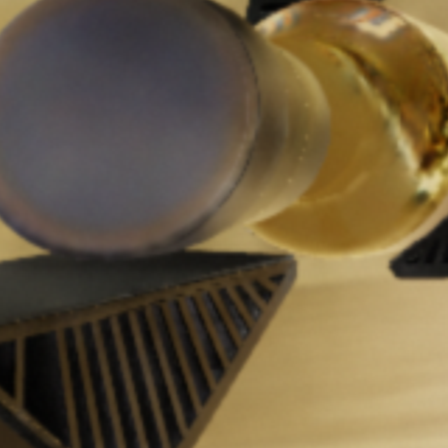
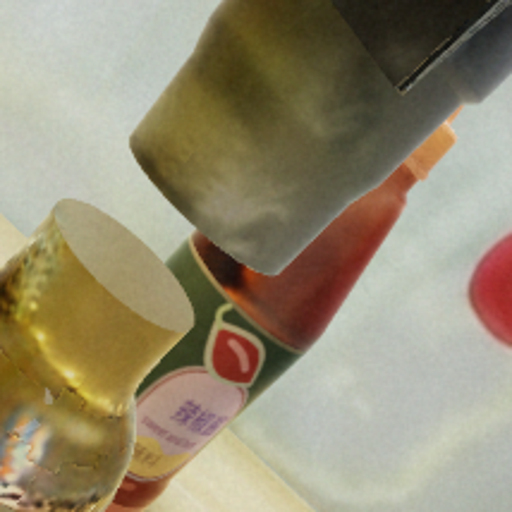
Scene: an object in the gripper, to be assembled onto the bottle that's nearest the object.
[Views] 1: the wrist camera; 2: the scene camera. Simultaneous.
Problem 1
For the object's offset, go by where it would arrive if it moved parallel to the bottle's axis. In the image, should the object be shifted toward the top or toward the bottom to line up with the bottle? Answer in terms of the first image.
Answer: Toward the top
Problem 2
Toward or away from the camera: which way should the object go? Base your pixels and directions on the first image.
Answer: Toward the camera
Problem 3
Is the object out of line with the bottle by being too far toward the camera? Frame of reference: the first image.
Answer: No
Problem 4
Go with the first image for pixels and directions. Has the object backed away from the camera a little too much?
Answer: Yes
